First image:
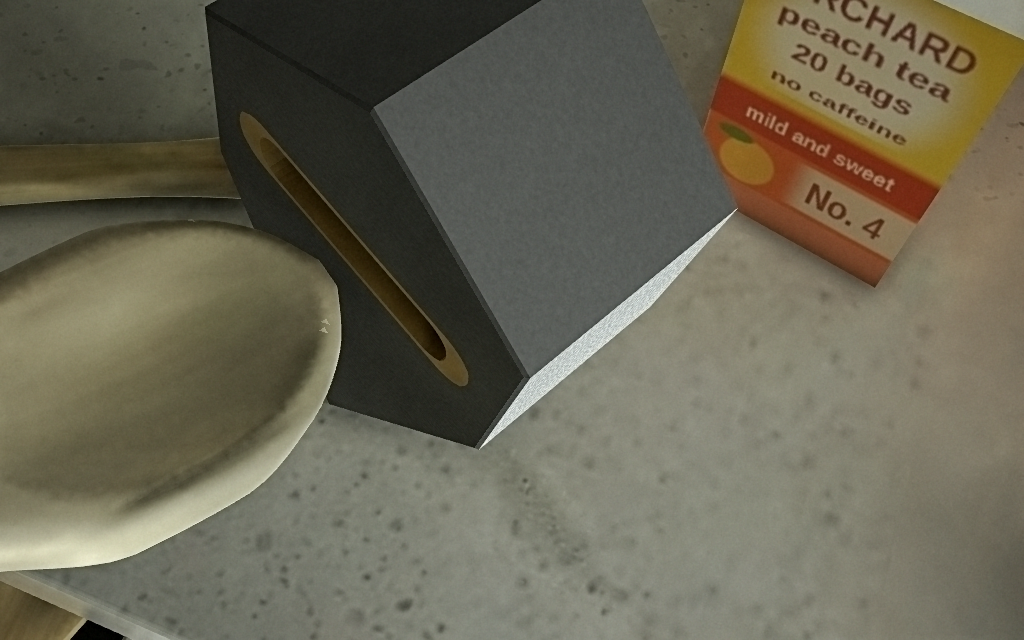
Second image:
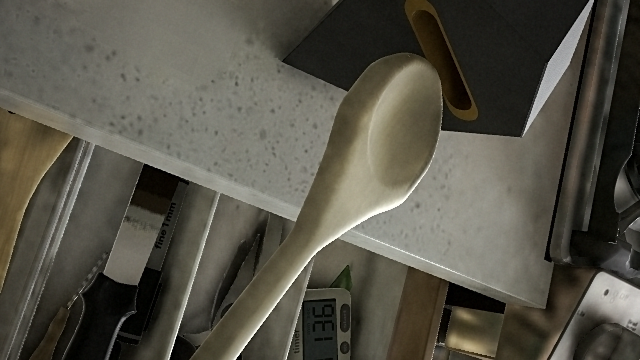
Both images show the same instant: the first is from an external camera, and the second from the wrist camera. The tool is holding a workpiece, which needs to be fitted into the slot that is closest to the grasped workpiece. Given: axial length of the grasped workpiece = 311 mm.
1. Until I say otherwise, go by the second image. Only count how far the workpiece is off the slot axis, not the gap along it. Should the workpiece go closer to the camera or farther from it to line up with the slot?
Closer
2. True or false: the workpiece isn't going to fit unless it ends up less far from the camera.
True
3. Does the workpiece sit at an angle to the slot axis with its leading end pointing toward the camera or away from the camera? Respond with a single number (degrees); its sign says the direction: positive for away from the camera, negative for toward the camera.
9
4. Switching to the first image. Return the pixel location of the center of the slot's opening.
(350, 248)
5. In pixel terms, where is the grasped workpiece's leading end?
(328, 276)
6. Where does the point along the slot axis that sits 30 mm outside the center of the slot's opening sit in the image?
(218, 340)
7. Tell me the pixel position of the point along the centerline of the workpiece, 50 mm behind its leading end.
(73, 407)
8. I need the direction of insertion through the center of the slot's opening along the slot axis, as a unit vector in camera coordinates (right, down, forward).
[0.73, -0.57, 0.37]
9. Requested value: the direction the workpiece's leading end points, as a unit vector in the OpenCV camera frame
[0.76, -0.45, 0.47]
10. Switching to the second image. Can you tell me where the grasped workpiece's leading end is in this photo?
(433, 74)
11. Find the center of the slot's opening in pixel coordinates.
(442, 62)
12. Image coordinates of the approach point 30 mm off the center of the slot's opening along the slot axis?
(407, 108)
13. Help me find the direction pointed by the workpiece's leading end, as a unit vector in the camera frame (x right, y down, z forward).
[0.52, -0.65, 0.56]
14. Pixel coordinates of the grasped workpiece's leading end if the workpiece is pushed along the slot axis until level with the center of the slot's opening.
(440, 65)
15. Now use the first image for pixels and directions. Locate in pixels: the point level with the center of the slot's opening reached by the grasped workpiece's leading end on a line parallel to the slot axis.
(355, 257)
